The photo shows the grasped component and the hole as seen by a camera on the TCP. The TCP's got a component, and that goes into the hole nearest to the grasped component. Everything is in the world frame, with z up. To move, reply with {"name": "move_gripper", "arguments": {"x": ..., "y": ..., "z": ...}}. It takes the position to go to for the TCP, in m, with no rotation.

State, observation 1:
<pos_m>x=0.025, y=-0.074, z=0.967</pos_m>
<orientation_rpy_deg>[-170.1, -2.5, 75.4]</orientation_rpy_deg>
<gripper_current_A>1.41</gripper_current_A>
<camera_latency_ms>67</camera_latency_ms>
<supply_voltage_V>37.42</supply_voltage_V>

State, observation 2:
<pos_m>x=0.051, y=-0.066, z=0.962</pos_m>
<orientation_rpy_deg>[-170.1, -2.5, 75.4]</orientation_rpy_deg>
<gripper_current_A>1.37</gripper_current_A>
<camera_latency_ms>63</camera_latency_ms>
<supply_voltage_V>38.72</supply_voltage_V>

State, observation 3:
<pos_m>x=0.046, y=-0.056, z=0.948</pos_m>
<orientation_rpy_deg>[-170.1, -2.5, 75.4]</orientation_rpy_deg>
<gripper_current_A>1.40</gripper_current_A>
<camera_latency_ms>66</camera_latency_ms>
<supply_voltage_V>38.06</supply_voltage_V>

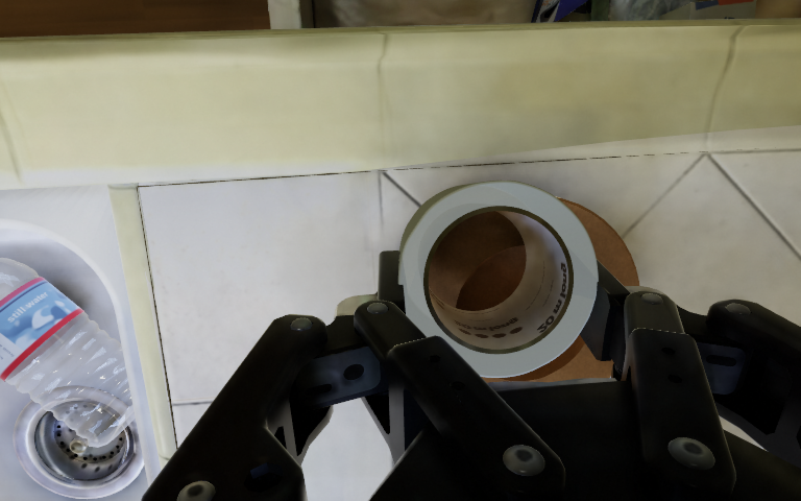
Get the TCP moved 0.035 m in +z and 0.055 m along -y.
{"name": "move_gripper", "arguments": {"x": 0.046, "y": -0.111, "z": 0.983}}

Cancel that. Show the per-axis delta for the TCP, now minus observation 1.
x=0.021, y=0.018, z=-0.019
